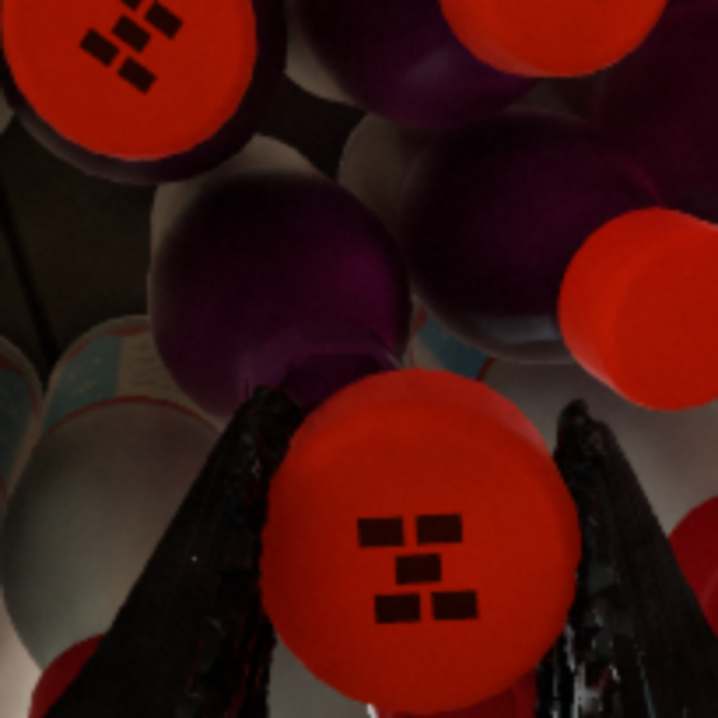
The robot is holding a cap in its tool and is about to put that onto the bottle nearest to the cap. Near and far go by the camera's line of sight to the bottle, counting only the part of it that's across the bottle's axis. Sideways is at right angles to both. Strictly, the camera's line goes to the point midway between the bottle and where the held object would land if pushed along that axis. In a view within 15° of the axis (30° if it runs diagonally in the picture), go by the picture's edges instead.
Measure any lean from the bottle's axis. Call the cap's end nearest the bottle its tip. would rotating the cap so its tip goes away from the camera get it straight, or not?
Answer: no

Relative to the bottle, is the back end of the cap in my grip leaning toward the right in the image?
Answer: No

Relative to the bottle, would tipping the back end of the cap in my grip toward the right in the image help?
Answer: Yes

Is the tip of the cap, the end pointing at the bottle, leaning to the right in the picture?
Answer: Yes

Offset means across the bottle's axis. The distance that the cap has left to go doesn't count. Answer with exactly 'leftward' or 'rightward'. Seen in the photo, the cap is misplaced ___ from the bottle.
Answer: rightward

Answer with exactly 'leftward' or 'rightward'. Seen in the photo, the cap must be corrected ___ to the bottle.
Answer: leftward

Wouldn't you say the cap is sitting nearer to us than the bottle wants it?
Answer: Yes
